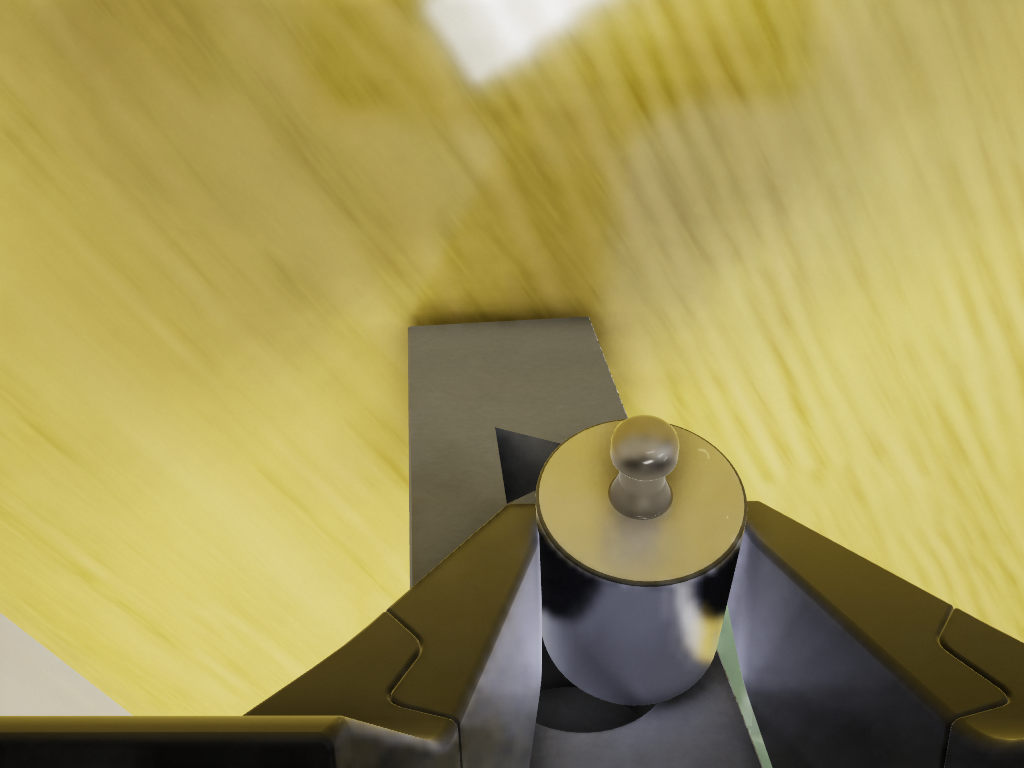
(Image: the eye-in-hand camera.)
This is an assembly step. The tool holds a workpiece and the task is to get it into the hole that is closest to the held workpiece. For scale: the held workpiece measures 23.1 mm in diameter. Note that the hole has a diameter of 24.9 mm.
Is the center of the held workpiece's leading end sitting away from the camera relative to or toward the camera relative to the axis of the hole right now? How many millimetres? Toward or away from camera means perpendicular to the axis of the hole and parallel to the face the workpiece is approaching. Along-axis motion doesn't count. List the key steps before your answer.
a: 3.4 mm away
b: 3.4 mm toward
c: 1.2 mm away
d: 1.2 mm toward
Leading end at (628, 621), hole at (577, 650)
Gap along the axis ≈ 2.5 mm
Pushed straight in, it lands at (627, 635)
Its miss has a component of 19.8 px away from the camera
Scale that way ≈ 5.87 px/mm
Offset = 19.8 / 5.87 = 3.4 mm
=> a
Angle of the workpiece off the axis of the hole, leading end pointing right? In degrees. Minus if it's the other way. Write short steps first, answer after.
Leading end at (628, 621)
30 mm back along its center line: (642, 475)
If it were straight, that would be at (644, 434)
The difference has a component of 1.7 px left
At about 9.17 px/mm, that's 1.7 / 9.17 = 0.2 mm
Its rear end leans asin(0.2 / 30) = 0° that way
=> 0
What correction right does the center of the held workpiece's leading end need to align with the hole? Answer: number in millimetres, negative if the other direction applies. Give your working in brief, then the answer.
Leading end at (628, 621), hole at (577, 650)
Gap along the axis ≈ 2.5 mm
Pushed straight in, it lands at (627, 635)
Its miss has a component of 48.9 px right
Scale that way ≈ 7.66 px/mm
Offset = 48.9 / 7.66 = 6.4 mm
=> -6.4
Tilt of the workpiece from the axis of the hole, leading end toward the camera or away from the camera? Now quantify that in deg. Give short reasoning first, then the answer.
Leading end at (628, 621)
30 mm back along its center line: (642, 475)
If it were straight, that would be at (644, 434)
The difference has a component of 35.7 px toward the camera
At about 5.35 px/mm, that's 35.7 / 5.35 = 6.7 mm
Its rear end leans asin(6.7 / 30) = 13° that way, so its leading end points away from the camera
=> away, 13 degrees
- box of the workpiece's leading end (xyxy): [540, 548, 717, 706]
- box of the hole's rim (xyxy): [482, 582, 674, 732]
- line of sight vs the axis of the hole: 41 degrees
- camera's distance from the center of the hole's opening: 12.0 cm
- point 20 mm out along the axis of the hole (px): (582, 533)
